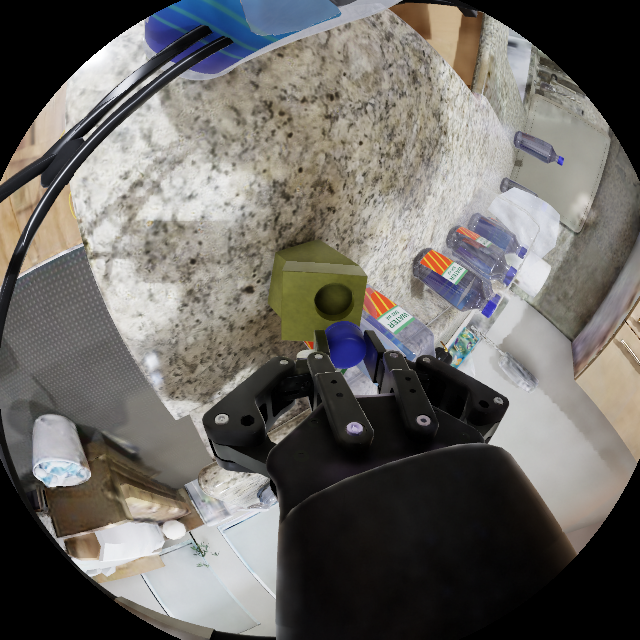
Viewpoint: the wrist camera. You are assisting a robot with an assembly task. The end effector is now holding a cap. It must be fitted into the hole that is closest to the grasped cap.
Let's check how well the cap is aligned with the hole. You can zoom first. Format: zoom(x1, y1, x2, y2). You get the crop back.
zoom(280, 270, 390, 380)
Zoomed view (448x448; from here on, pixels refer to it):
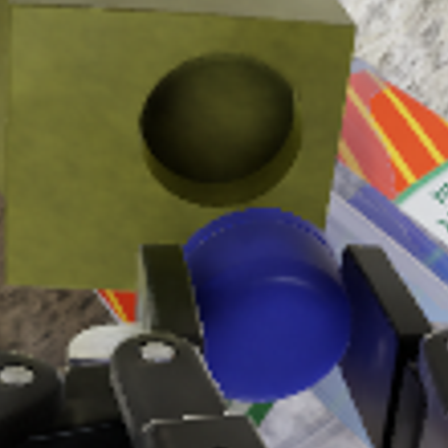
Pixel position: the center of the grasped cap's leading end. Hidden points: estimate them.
x=253, y=280
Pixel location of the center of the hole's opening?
x=221, y=132
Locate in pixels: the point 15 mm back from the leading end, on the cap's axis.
x=265, y=332
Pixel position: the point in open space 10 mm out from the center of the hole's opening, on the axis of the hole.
x=226, y=153
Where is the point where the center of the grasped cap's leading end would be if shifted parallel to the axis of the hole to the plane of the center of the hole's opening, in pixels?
x=239, y=213
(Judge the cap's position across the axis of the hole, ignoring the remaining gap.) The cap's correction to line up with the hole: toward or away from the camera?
Toward
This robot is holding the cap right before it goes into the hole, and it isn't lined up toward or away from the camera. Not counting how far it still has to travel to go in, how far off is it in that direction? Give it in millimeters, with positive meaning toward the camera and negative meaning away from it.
-18 mm
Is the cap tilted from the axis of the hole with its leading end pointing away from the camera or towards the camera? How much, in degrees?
towards, 5 degrees
